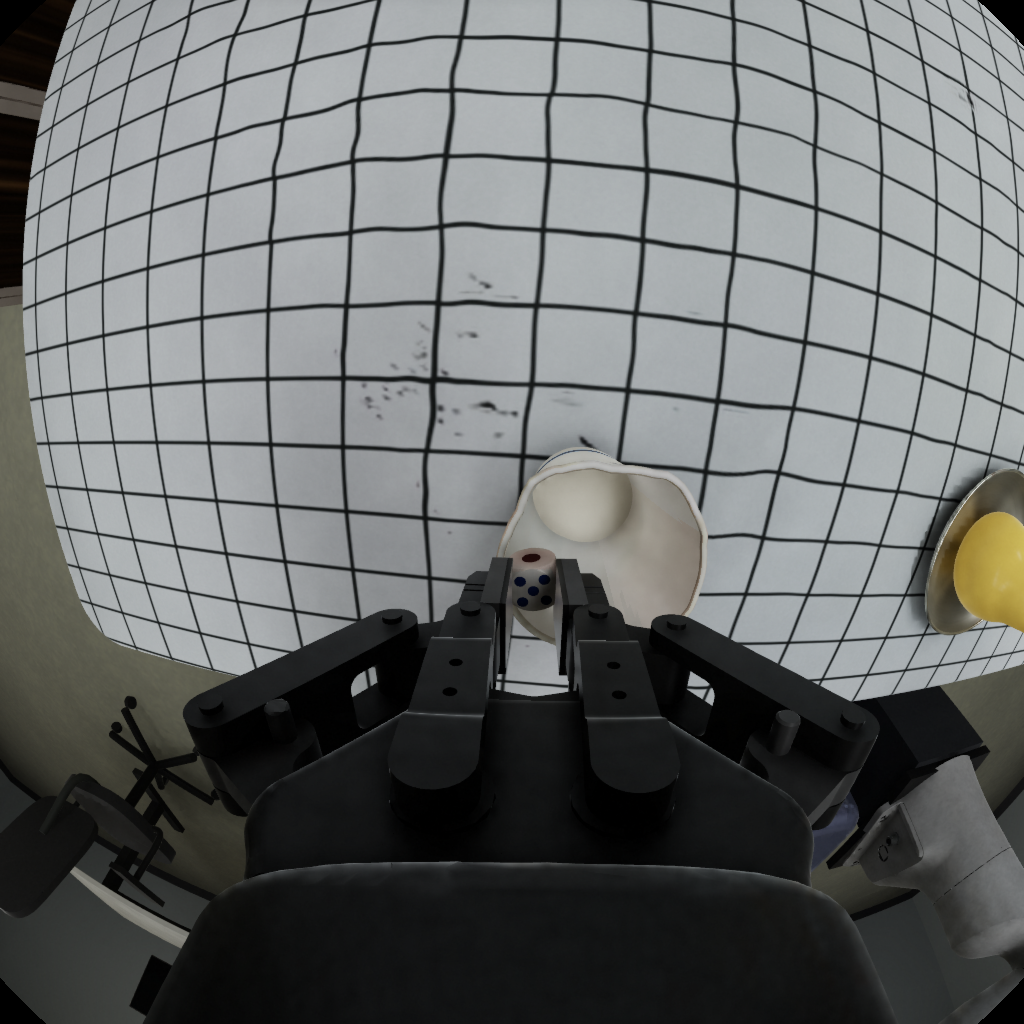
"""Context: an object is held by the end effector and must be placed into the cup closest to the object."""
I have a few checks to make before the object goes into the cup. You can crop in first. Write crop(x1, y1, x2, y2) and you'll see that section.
crop(270, 210, 810, 750)
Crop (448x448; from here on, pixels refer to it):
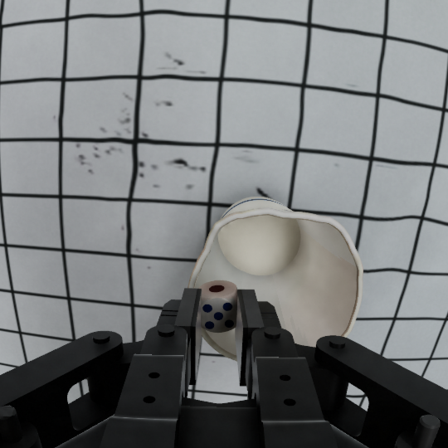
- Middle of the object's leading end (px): (218, 296)
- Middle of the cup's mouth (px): (281, 293)
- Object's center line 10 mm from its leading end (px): (218, 308)
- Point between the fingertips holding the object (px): (218, 318)
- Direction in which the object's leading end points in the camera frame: [0.05, -0.37, 0.93]
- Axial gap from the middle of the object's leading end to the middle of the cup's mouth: 1.0 mm
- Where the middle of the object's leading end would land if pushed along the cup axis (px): (218, 295)
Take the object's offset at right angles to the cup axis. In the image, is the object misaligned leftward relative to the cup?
Yes
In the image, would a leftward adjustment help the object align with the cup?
No
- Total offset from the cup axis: 26.5 mm
